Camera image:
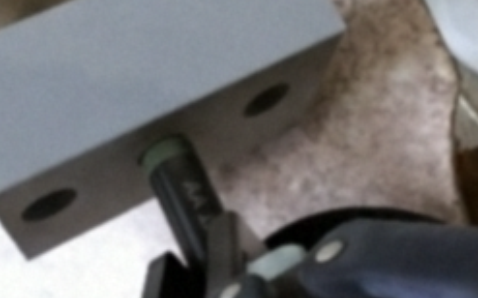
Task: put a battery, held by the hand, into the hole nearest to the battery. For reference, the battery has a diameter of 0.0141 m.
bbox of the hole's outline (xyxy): [137, 133, 188, 167]
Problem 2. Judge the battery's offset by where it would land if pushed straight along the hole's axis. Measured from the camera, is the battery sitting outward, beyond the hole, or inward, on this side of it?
Inward
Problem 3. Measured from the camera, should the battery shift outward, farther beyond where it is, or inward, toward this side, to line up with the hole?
Outward
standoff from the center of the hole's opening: 3.6 mm
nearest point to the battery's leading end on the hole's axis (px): [169, 162]
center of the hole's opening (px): [162, 150]
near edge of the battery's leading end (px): [158, 137]
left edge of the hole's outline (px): [137, 165]
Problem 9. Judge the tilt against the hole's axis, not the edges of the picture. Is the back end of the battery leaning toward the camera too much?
Yes
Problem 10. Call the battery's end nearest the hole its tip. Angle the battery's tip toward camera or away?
toward
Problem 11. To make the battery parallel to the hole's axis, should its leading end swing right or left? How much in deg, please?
left, 5 degrees
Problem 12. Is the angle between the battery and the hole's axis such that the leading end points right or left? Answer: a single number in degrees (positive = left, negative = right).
-5
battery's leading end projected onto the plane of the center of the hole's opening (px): [159, 139]
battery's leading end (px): [166, 151]
